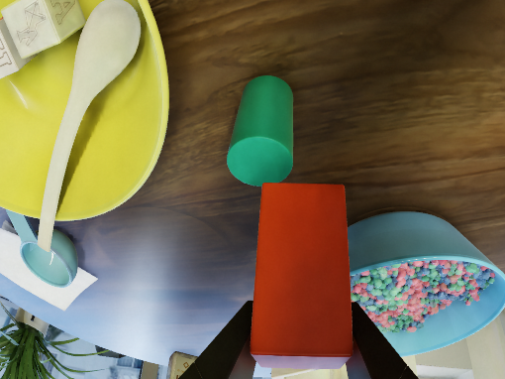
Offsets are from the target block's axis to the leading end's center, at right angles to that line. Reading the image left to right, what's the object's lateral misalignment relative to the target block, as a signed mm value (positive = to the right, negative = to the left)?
+18.7 mm

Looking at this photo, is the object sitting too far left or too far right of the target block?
It's sitting too far right.

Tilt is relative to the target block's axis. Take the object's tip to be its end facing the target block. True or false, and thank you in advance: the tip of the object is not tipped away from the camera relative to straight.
True
